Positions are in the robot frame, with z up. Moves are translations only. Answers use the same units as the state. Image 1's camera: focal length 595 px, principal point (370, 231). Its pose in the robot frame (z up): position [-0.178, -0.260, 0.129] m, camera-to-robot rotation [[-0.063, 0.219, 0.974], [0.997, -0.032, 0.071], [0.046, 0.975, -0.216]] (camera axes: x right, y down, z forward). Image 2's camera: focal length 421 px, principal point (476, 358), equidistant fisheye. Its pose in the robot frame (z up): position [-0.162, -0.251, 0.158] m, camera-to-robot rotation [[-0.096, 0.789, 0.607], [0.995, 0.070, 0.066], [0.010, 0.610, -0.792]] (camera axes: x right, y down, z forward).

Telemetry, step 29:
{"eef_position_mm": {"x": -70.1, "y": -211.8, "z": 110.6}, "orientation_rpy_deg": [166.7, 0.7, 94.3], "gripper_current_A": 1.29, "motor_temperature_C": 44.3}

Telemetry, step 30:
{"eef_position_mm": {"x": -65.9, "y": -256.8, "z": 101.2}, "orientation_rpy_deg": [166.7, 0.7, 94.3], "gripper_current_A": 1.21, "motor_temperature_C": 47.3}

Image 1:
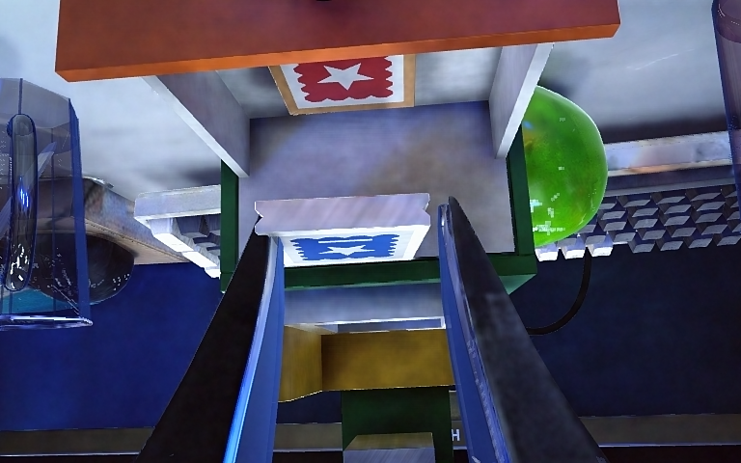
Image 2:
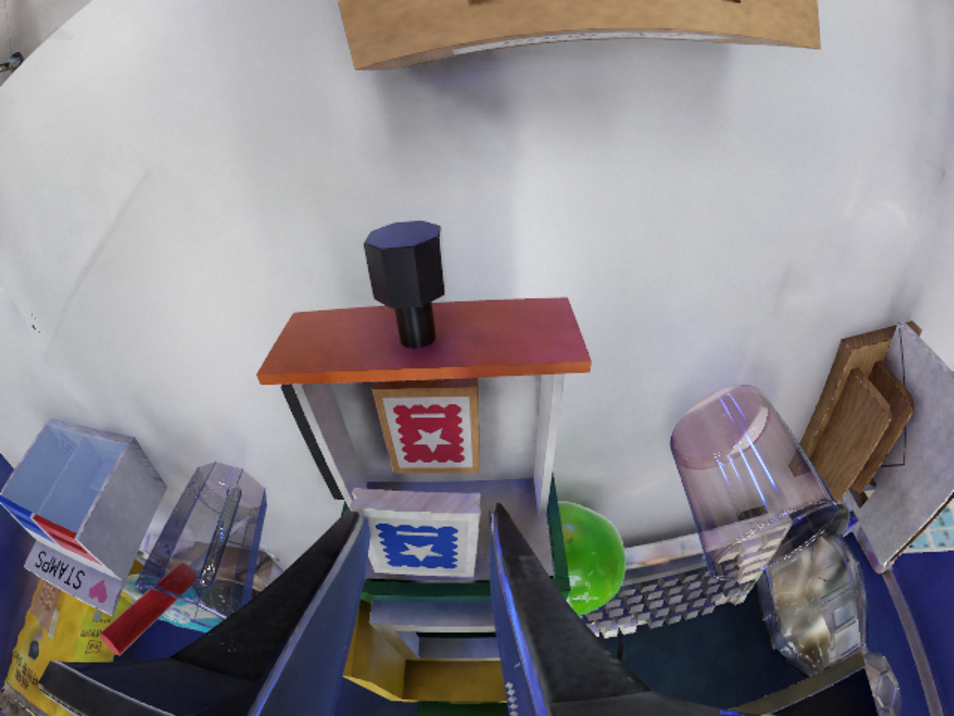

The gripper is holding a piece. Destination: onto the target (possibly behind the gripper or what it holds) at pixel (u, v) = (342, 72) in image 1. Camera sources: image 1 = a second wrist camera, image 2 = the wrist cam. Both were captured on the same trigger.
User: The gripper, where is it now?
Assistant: {"x": -65.9, "y": -256.8, "z": 101.2}
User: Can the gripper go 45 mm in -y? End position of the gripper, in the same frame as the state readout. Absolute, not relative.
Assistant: {"x": -65.9, "y": -301.8, "z": 101.2}
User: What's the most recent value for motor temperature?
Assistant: 47.3 C
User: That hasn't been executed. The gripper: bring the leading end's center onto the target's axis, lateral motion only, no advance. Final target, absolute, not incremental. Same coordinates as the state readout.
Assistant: {"x": -70.7, "y": -256.3, "z": 101.2}
